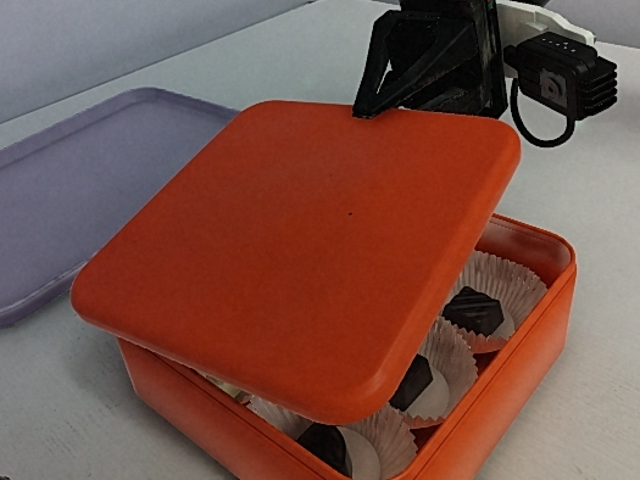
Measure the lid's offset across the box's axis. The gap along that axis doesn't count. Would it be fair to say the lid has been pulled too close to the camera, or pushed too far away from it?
pushed
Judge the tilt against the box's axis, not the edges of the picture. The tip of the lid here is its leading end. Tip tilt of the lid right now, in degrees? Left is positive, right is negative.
-10°
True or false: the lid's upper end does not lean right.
true
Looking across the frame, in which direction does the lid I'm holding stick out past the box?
To the left.
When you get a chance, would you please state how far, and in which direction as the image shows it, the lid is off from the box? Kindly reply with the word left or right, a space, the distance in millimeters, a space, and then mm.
left 19.0 mm
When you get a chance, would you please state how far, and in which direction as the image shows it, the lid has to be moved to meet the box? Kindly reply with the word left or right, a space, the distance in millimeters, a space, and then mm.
right 19.0 mm
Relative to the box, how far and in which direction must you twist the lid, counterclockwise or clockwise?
Twist it 8° clockwise.
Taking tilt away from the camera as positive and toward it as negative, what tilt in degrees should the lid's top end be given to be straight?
+5°
